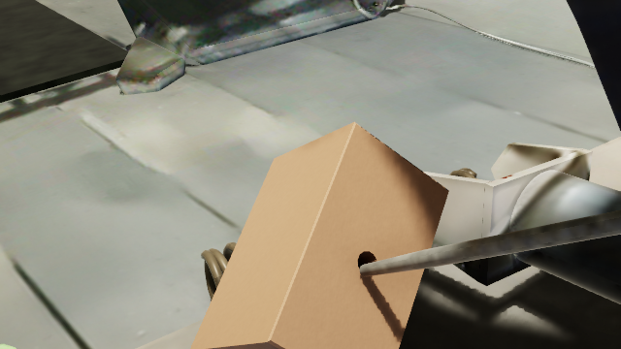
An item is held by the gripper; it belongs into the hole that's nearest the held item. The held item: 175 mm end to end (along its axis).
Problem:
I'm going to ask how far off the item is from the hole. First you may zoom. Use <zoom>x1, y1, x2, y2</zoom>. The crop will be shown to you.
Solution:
<zoom>300, 199, 450, 349</zoom>
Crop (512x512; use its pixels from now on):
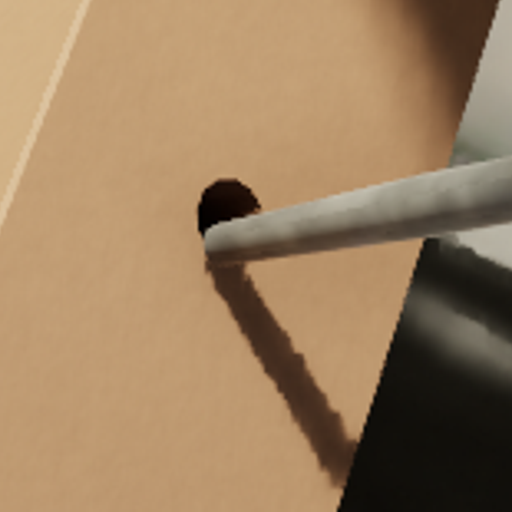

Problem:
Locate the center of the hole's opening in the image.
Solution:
[230, 219]

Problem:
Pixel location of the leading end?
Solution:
[218, 245]

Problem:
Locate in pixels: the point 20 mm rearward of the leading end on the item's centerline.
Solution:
[419, 207]

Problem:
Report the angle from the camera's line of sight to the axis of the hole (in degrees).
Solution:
38°

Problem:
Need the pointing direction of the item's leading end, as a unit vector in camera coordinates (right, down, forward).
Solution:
[-0.61, 0.21, 0.76]

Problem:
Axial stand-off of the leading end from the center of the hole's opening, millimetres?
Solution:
1 mm

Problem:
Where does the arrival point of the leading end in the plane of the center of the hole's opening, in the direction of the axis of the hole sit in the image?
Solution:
[210, 247]

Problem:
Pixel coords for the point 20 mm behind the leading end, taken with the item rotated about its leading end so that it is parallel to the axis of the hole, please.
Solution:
[401, 207]

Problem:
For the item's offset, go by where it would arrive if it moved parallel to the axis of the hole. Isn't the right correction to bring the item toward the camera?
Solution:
No

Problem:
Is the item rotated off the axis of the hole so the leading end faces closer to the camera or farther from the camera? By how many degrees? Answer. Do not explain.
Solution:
closer, 5°
